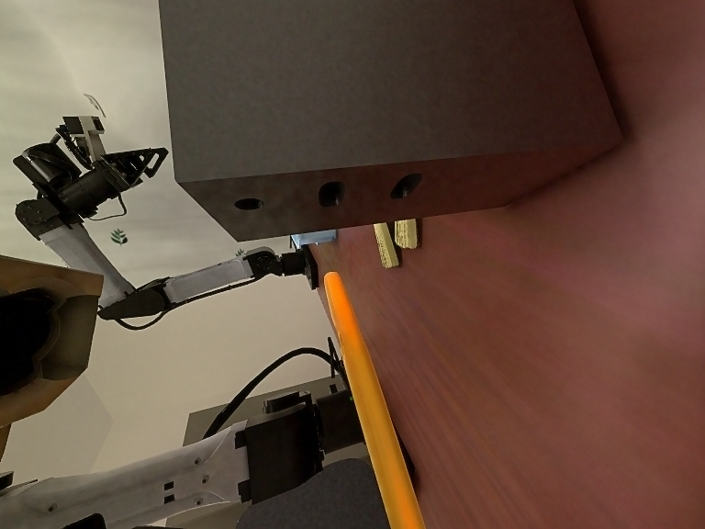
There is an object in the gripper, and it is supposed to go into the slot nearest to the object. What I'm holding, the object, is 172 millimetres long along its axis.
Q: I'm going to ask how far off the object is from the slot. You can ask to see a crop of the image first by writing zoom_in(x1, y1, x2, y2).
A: zoom_in(120, 90, 500, 470)
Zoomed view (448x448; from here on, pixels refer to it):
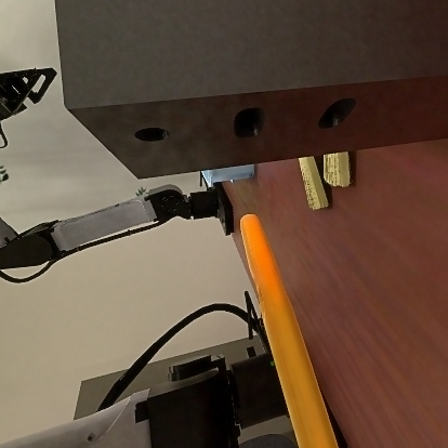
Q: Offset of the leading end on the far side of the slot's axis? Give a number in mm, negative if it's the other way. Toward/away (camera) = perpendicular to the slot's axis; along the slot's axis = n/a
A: -5
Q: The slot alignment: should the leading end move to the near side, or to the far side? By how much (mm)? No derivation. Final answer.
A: Far side, 5 mm
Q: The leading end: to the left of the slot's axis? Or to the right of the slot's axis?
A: Left
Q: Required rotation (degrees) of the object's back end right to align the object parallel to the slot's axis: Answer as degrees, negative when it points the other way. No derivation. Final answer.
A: -7
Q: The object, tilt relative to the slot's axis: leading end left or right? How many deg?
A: Left, 7 deg
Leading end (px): (247, 214)
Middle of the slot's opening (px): (249, 124)
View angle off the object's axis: 82 deg
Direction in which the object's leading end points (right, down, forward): [-0.30, -0.94, 0.15]
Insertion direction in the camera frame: [-0.18, -0.97, 0.15]
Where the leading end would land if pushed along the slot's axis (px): (230, 119)
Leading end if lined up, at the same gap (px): (265, 214)
